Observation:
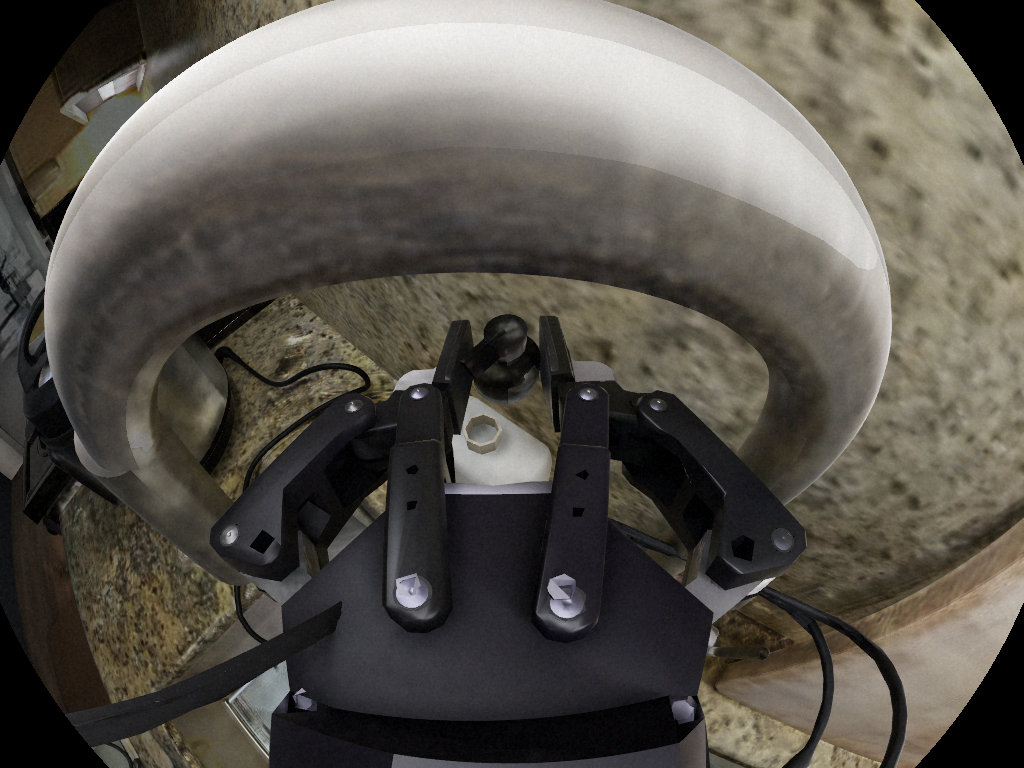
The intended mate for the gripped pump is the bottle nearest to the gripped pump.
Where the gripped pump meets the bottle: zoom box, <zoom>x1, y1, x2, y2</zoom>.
<zoom>360, 280, 610, 530</zoom>
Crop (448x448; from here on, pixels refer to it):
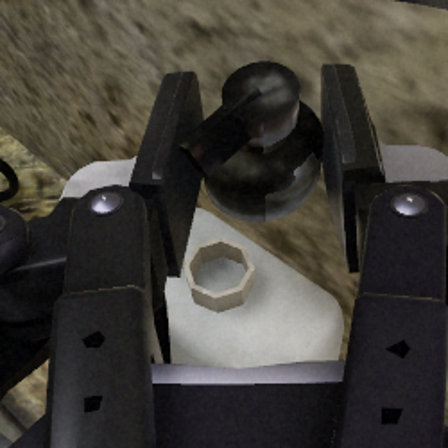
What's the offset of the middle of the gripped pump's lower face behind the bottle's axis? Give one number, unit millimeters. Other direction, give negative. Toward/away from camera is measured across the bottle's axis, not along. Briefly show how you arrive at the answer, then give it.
Bottom at (262, 172), bottle at (218, 266)
Gap along the axis ≈ 49.8 mm
Pushed straight on, it lands at (266, 286)
Its miss has a component of 23.4 px toward the viewer
Scale that way ≈ 3.11 px/mm
Offset = 23.4 / 3.11 = 7.5 mm
=> -7.5
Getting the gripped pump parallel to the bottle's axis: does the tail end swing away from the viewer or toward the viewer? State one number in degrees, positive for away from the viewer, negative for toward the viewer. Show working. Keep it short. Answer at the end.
Bottom at (262, 172)
30 mm back along its center line: (260, 91)
If it were straight, that would be at (258, 69)
The difference has a component of 20.2 px toward the viewer
At about 3.82 px/mm, that's 20.2 / 3.82 = 5.3 mm
Its tail end leans asin(5.3 / 30) = 10° that way, so its bottom points away from the viewer
=> 10
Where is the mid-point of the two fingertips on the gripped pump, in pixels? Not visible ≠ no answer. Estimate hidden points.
(261, 117)
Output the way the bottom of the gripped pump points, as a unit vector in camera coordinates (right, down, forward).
[0.00, 0.46, 0.89]
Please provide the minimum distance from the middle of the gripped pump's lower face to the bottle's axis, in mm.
14.7
